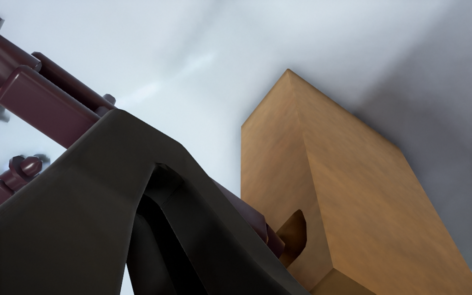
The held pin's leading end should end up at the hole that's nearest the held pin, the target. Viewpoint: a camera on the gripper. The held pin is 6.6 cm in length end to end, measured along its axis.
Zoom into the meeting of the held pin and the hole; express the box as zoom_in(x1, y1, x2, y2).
zoom_in(200, 135, 360, 295)
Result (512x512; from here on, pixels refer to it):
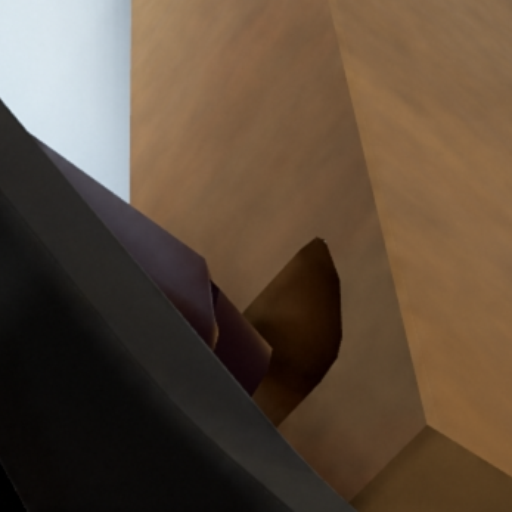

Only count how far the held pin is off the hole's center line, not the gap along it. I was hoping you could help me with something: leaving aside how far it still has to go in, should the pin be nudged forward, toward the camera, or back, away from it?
forward

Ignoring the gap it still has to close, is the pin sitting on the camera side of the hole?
No

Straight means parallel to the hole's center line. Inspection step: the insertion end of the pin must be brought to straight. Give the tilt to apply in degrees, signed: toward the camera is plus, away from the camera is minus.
4.5°

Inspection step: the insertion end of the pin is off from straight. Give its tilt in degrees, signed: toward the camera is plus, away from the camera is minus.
-4.5°

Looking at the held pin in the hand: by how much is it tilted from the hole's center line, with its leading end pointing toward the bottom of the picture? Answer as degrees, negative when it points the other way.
3.1

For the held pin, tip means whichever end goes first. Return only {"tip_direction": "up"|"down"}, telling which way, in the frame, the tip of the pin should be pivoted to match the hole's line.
{"tip_direction": "up"}
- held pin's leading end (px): (237, 380)
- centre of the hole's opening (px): (280, 343)
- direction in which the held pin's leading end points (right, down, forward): [0.76, 0.57, 0.32]
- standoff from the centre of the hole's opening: 0.0004 m
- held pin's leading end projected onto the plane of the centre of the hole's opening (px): (242, 383)
